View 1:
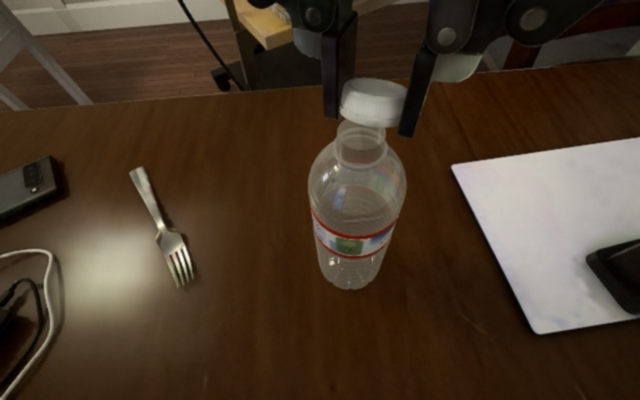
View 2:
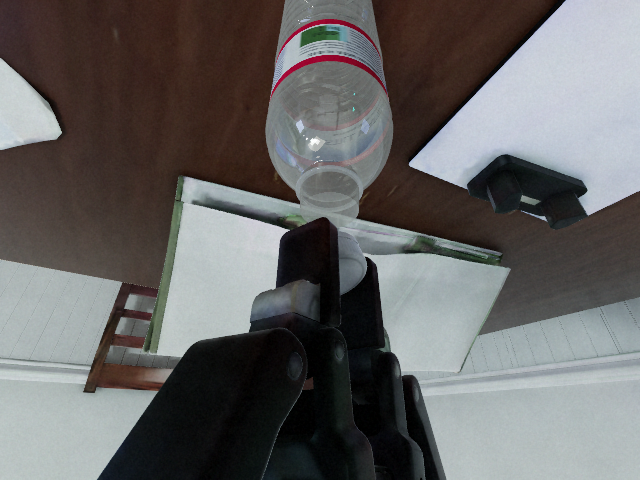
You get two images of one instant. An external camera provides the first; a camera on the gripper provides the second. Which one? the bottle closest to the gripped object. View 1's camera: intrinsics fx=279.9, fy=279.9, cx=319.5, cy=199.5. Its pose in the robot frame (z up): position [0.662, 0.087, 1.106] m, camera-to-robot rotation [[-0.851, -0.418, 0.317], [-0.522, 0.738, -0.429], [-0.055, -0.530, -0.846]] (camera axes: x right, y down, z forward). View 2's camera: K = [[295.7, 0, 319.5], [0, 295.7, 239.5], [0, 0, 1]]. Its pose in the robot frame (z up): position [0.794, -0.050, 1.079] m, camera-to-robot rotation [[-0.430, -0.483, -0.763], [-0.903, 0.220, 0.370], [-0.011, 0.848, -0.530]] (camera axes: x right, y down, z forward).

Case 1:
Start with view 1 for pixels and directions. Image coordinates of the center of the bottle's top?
[361, 131]

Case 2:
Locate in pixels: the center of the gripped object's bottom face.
[371, 114]

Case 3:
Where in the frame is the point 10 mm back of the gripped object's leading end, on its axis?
[376, 90]

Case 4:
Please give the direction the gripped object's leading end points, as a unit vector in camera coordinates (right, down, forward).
[-0.09, 0.78, 0.62]

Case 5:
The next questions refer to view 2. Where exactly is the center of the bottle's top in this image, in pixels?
[329, 211]

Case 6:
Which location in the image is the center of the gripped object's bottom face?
[325, 256]

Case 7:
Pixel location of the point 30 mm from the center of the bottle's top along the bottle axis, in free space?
[330, 277]

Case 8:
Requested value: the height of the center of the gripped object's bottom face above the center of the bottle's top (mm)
17.4 mm

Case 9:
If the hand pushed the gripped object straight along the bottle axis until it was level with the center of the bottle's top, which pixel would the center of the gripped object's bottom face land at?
[325, 222]

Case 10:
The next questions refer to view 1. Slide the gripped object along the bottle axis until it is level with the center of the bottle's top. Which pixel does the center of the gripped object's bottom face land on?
[368, 142]

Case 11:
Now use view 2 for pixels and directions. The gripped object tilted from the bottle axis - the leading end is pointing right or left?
left

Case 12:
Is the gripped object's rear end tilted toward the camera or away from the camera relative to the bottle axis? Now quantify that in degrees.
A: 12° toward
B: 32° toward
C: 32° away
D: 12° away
A

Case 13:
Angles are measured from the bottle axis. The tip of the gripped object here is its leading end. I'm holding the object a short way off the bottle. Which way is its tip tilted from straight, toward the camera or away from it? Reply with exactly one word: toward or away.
away

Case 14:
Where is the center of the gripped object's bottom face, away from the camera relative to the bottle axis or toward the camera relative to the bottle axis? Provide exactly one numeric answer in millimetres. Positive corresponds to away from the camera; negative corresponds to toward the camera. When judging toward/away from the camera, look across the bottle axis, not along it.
7.4

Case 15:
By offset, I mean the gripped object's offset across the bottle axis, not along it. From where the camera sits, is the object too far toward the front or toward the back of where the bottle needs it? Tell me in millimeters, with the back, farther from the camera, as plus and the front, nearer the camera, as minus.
+7.4 mm

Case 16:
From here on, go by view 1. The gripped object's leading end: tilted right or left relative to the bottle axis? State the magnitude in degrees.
left, 5°

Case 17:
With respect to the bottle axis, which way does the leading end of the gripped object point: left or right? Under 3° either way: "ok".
left
